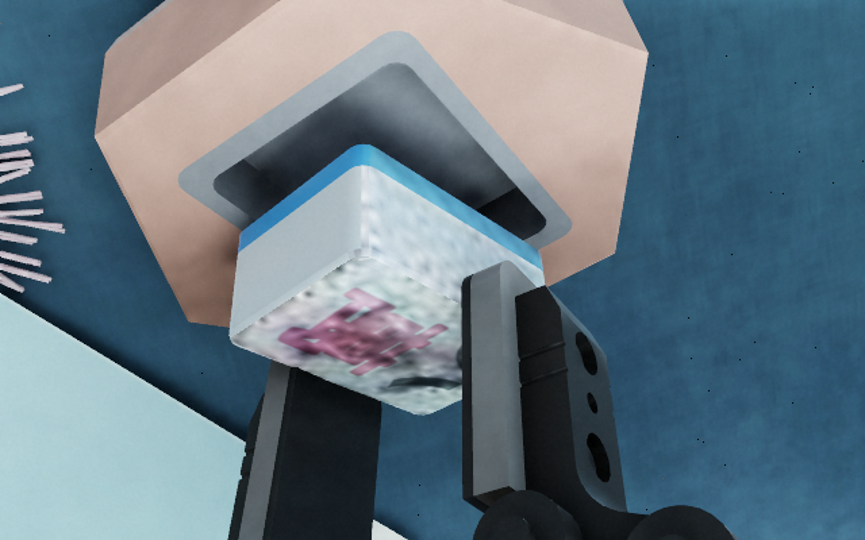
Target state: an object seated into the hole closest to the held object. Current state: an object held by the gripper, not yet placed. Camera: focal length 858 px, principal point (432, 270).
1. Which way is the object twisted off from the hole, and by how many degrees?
Counterclockwise, 11.6°
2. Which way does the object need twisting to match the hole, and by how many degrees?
Clockwise, 11.6°
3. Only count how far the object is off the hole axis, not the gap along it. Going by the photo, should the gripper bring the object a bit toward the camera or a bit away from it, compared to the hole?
A bit toward the camera, 4.6 mm.
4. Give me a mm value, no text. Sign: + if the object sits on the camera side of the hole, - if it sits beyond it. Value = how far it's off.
-4.6
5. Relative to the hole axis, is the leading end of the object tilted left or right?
right
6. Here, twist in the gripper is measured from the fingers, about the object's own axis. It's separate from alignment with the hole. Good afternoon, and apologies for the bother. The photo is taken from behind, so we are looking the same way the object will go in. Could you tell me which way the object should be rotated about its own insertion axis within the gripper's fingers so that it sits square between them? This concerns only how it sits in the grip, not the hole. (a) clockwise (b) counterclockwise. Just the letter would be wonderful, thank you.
a
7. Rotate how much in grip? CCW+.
-9.9°
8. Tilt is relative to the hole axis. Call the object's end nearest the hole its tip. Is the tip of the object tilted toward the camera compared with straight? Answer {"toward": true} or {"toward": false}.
{"toward": true}
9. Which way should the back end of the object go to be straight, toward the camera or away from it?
Toward the camera, by 3.7°.
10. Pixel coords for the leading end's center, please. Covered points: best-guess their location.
(395, 241)
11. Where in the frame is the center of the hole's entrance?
(391, 205)
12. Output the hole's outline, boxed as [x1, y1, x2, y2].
[204, 55, 554, 313]
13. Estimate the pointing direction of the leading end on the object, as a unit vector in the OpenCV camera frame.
[-0.04, -0.83, 0.56]
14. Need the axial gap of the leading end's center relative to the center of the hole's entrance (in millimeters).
4.1
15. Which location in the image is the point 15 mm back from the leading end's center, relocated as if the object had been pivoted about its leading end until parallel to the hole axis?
(406, 311)
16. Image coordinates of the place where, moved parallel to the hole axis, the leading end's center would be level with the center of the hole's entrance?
(392, 223)
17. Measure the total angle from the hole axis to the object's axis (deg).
7.7
